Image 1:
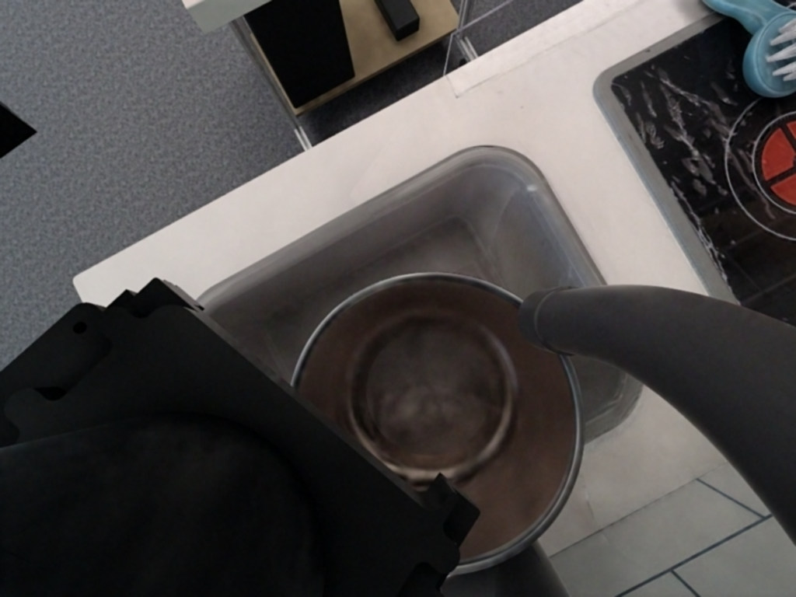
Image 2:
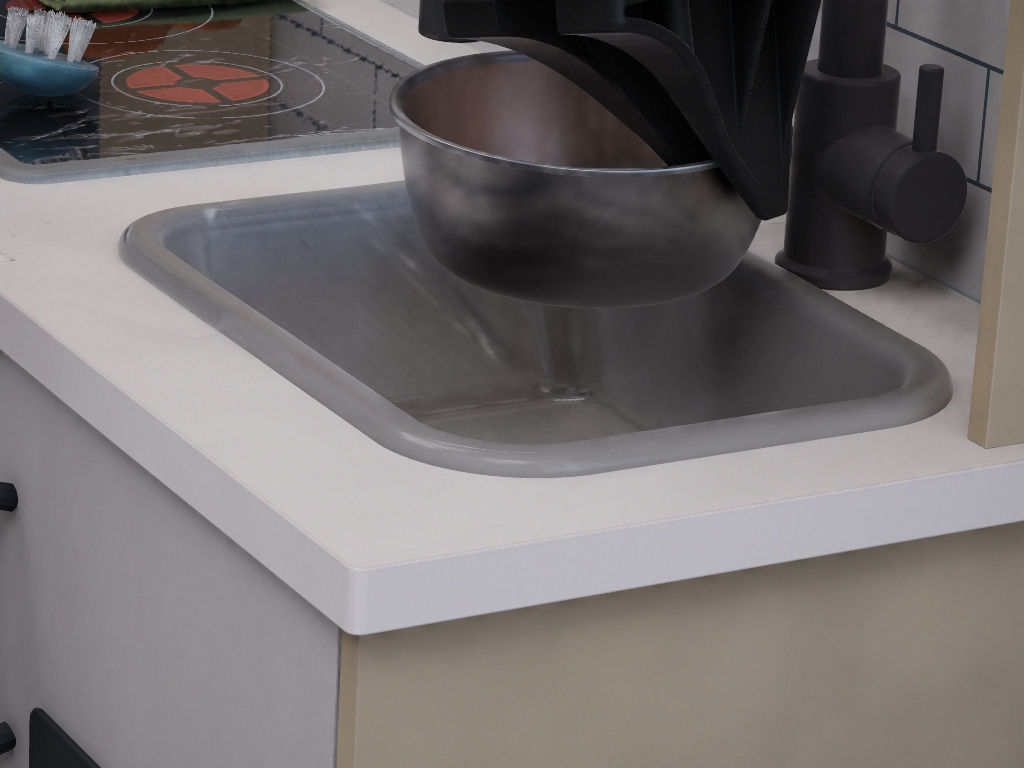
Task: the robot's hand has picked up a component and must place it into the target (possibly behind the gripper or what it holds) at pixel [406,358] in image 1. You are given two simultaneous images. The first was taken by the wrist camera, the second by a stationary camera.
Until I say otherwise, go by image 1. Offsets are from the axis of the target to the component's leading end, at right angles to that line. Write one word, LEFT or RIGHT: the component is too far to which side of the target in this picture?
RIGHT
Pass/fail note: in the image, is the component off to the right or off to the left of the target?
Off to the right
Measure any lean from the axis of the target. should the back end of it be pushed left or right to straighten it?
right
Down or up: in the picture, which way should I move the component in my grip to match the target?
up
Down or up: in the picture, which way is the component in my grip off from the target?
down
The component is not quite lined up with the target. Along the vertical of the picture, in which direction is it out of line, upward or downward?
Downward
